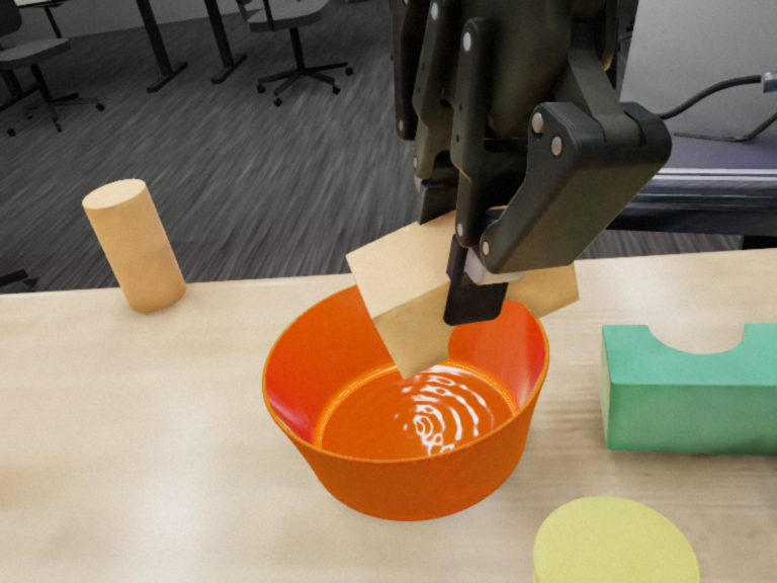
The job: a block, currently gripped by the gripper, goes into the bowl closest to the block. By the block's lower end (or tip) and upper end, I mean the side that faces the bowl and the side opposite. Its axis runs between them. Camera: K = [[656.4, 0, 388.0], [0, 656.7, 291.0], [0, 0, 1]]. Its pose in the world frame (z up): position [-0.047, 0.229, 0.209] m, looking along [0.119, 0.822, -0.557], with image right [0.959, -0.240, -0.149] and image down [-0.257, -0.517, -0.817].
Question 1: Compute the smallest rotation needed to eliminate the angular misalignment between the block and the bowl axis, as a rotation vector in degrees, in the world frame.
[-9, 11, 0]

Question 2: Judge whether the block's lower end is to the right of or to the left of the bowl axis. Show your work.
Lower end at (473, 308), bowl at (402, 351)
Gap along the axis ≈ 13.5 mm
Pushed straight in, it lands at (476, 334)
Its miss has a component of 75.0 px to the right
Scale that way ≈ 2.39 px/mm
Offset = 75.0 / 2.39 = 31.4 mm
Answer: Right

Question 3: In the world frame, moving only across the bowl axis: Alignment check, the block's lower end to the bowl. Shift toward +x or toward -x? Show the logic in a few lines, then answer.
Move to the right ≈ -31.4 mm, along [0.98, -0.22, 0.00]
Move away from the viewer ≈ -4.7 mm, along [0.22, 0.98, 0.00]
x: -31.4 × 0.98 + -4.7 × 0.22 = -31.8 mm
Answer: -x

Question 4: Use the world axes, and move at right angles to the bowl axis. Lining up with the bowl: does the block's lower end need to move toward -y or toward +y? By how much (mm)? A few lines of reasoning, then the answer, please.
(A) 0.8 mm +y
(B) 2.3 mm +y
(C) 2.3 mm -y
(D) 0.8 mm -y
Move to the right ≈ -31.4 mm, along [0.98, -0.22, 0.00]
Move away from the viewer ≈ -4.7 mm, along [0.22, 0.98, 0.00]
y: -31.4 × -0.22 + -4.7 × 0.98 = 2.3 mm
Answer: B

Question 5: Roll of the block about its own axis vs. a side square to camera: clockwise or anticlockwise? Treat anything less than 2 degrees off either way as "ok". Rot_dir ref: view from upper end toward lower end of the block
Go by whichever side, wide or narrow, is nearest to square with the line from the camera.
Anticlockwise

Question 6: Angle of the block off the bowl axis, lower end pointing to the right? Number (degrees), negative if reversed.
9

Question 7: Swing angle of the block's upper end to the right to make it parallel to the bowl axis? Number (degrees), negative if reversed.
9

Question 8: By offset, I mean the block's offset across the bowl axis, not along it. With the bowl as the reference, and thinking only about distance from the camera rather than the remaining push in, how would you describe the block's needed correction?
Closer to the camera

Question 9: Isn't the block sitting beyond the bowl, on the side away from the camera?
Yes

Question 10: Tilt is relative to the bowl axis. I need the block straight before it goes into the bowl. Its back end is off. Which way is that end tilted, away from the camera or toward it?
Toward the camera.
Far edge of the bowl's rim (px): (397, 276)
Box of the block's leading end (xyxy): [376, 244, 580, 380]
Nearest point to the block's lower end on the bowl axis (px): (398, 325)
